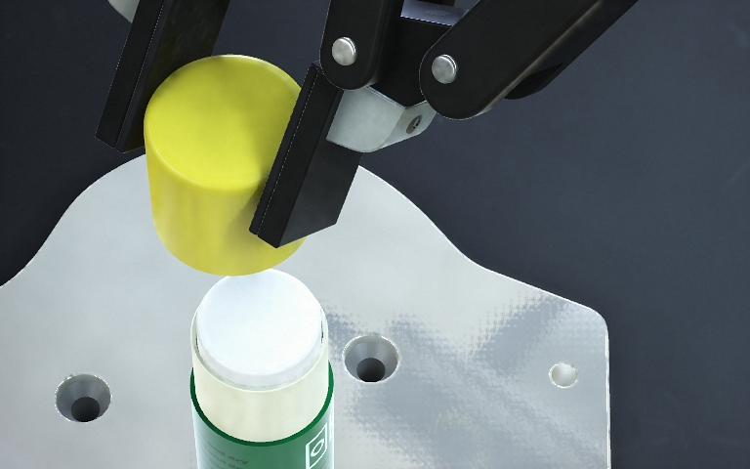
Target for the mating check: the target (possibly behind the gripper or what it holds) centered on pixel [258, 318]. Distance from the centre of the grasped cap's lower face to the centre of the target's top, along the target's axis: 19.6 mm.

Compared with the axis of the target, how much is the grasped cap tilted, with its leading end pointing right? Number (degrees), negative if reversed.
0
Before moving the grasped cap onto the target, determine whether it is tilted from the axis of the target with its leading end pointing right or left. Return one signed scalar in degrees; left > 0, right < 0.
0
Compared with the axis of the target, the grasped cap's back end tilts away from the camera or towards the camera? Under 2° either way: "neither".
neither
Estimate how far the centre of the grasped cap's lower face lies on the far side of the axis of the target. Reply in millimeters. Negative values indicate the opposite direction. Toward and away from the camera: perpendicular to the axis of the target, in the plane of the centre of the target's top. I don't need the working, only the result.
+13
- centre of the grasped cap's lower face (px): (233, 208)
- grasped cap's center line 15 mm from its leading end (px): (230, 163)
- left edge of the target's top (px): (195, 322)
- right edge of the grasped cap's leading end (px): (315, 203)
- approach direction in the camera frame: [-0.01, 0.54, 0.84]
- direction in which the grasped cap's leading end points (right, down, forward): [-0.01, 0.55, 0.83]
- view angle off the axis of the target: 31°
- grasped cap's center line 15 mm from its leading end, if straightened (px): (231, 163)
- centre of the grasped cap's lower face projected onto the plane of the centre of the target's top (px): (237, 262)
